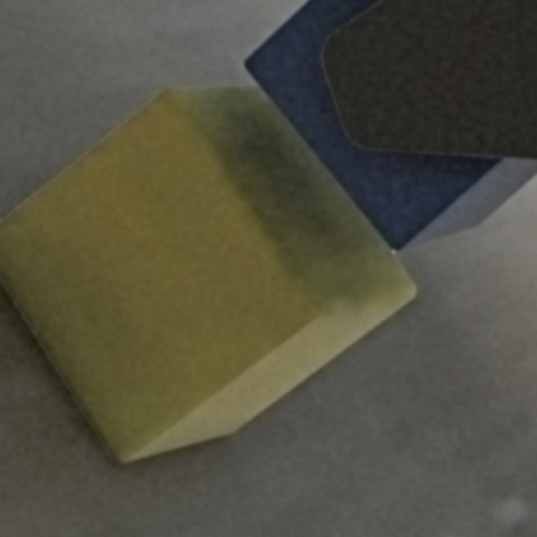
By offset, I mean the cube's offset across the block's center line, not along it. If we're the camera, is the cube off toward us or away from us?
away from us
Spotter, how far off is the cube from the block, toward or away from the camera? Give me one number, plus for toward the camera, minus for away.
-1 mm
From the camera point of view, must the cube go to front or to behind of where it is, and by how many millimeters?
To front, 1 mm
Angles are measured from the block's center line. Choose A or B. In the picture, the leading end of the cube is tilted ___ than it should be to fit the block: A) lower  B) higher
A
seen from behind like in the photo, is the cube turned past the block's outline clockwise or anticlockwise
anticlockwise
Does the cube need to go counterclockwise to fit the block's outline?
No
